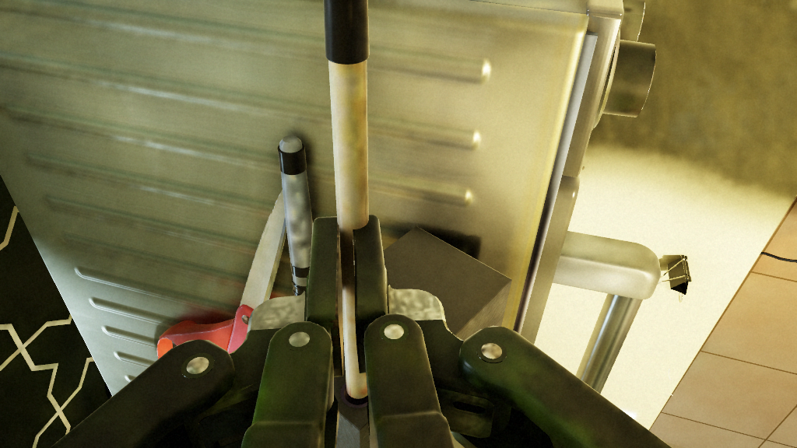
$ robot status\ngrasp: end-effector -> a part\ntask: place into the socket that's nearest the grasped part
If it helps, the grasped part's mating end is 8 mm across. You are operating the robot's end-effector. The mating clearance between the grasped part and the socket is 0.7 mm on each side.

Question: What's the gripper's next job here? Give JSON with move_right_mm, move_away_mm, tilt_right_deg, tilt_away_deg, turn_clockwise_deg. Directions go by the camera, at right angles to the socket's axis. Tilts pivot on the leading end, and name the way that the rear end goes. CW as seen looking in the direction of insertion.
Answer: {"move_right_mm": -0.2, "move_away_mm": 0.3, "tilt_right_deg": 1, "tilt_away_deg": -2, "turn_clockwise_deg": 0}
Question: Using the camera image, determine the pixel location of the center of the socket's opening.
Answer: [358, 392]
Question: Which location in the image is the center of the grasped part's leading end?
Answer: [358, 389]
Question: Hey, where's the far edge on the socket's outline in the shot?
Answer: [358, 380]
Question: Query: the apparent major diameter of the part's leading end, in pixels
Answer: 24 px
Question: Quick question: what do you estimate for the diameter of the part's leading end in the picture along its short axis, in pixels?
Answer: 20 px
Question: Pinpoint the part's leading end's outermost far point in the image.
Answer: [358, 379]
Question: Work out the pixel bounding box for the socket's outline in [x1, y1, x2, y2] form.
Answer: [344, 380, 372, 404]
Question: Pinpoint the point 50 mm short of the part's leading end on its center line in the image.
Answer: [354, 278]
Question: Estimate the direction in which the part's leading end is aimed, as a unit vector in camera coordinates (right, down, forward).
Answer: [-0.02, 0.79, 0.61]
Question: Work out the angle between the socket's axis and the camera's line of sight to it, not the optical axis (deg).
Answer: 34 degrees
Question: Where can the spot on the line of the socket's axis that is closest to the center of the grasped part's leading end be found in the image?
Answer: [358, 388]
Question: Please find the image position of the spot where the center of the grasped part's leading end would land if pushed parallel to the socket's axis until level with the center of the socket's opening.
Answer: [358, 393]
